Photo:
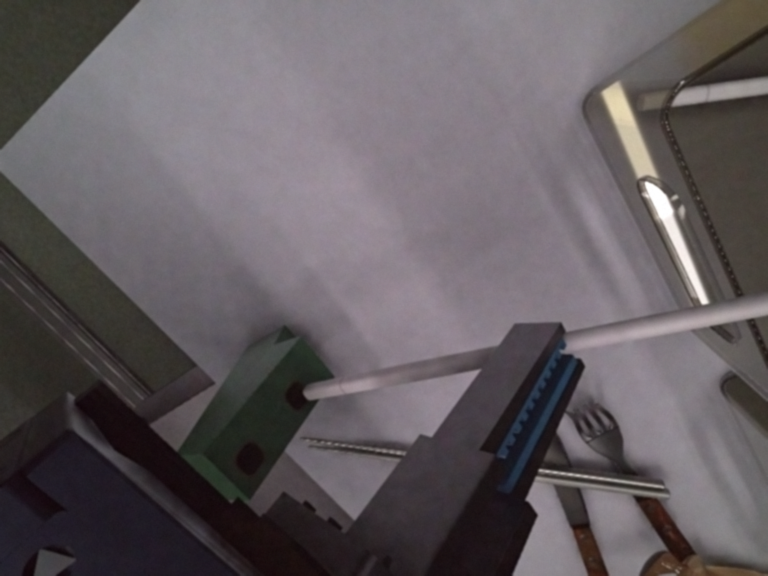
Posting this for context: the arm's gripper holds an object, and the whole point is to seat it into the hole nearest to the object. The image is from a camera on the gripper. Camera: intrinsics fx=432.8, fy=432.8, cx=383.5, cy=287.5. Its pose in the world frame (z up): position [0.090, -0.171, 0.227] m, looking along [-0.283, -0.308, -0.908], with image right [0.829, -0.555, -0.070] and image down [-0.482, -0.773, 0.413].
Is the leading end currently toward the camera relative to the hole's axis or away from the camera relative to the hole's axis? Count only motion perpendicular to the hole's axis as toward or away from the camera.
away
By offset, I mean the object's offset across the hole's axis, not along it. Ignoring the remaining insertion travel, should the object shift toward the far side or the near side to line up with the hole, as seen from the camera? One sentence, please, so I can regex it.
It should shift toward the near side.
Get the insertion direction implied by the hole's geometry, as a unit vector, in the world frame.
[-0.91, 0.00, -0.41]
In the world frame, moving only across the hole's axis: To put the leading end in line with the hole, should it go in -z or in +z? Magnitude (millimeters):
+z, 3.4 mm
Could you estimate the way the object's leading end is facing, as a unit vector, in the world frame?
[-0.92, 0.02, -0.38]
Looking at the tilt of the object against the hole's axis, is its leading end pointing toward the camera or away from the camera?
toward
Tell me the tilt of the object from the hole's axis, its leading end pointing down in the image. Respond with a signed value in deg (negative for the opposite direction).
0
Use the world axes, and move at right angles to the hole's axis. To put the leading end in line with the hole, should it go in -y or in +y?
+y
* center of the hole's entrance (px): [297, 395]
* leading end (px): [308, 392]
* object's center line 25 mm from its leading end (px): [343, 385]
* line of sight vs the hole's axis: 36°
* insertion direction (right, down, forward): [-0.73, 0.27, 0.63]
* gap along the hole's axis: 3.8 mm
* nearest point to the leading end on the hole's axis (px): [301, 394]
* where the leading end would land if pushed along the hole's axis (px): [303, 393]
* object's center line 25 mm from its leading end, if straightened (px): [342, 385]
